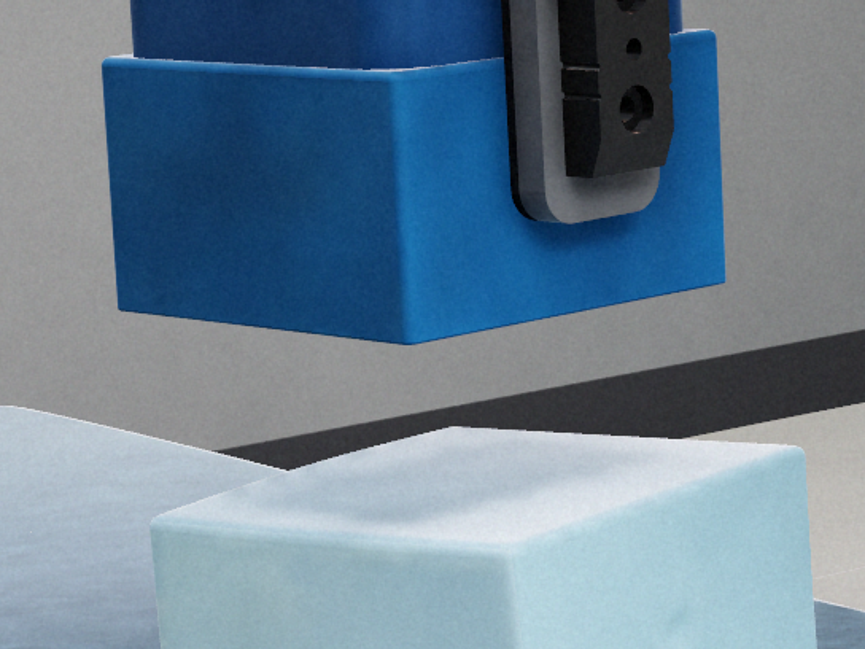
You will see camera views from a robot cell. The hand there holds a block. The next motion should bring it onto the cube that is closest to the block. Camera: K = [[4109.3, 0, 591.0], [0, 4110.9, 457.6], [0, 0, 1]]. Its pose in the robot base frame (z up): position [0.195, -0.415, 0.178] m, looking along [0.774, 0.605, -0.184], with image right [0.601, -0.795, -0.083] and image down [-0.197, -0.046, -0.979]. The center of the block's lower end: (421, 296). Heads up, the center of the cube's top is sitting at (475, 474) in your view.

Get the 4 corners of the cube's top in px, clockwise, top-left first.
(143, 512), (447, 420), (800, 438), (508, 539)
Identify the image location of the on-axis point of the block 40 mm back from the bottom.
(406, 15)
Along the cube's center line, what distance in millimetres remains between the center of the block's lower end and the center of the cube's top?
26 mm
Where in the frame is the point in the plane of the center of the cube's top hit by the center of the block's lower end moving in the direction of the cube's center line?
(438, 475)
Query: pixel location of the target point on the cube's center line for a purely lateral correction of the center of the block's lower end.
(459, 295)
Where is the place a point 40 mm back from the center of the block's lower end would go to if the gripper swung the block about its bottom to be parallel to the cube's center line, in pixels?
(396, 15)
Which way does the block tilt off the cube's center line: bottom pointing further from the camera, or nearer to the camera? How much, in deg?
0 degrees
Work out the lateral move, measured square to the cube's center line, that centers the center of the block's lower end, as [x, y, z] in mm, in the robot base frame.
[2.0, -5.2, 0.0]
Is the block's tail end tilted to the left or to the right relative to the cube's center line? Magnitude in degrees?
Right, 2 degrees
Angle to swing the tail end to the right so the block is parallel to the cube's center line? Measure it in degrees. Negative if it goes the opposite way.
-2
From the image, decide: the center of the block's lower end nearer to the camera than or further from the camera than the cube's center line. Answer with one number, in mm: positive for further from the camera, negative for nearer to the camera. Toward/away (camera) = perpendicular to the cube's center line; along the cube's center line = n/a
2
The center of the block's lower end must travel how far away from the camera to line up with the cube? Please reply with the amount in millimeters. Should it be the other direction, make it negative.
-2
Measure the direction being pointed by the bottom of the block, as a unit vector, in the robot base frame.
[-0.02, 0.03, -1.00]
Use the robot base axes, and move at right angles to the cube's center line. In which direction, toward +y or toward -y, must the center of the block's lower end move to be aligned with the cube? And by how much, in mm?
-y, 5 mm
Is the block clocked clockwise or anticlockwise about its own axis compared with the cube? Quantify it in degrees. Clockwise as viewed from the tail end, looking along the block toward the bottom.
Clockwise, 8 degrees
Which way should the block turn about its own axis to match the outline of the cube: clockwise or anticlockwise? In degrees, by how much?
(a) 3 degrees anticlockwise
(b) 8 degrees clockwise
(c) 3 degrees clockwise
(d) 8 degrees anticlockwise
d
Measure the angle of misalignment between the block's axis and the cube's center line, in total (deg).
2 degrees
